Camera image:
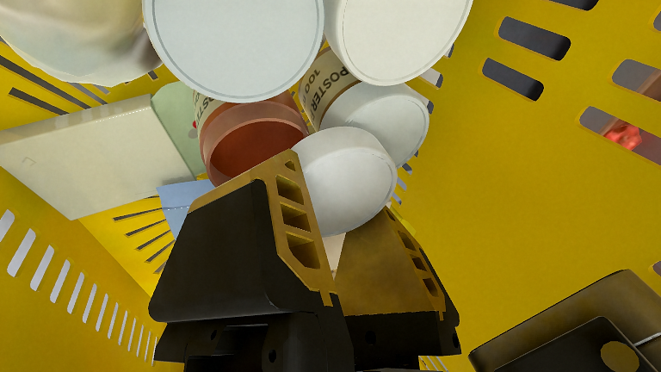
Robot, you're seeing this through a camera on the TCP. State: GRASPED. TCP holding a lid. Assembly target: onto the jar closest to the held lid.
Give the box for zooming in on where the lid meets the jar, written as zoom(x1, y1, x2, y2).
zoom(150, 20, 480, 350)
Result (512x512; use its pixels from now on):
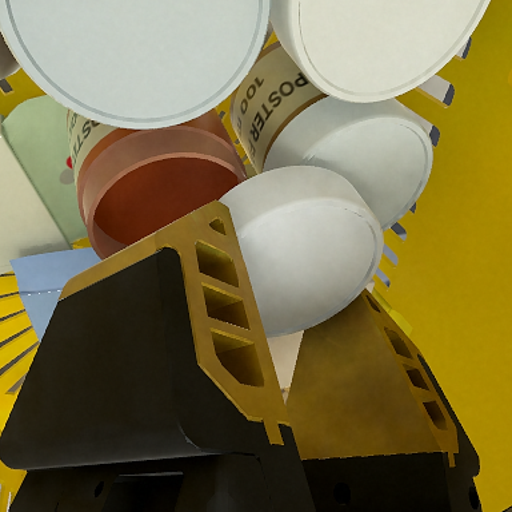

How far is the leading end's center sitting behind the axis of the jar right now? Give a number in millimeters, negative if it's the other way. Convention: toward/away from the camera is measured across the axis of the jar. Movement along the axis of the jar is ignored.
12.6

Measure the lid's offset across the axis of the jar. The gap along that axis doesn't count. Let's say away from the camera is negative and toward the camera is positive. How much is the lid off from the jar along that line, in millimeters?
-12.6 mm

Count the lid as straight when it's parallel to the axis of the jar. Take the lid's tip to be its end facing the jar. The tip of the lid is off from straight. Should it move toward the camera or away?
toward

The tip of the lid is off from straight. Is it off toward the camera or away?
away
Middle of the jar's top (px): (175, 222)
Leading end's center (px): (279, 242)
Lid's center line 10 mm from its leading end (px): (291, 265)
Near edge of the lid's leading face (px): (258, 173)
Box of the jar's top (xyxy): [86, 152, 254, 280]
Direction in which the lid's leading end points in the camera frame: [-0.33, -0.67, 0.66]
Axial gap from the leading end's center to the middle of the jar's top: 11.5 mm
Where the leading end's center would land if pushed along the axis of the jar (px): (267, 217)
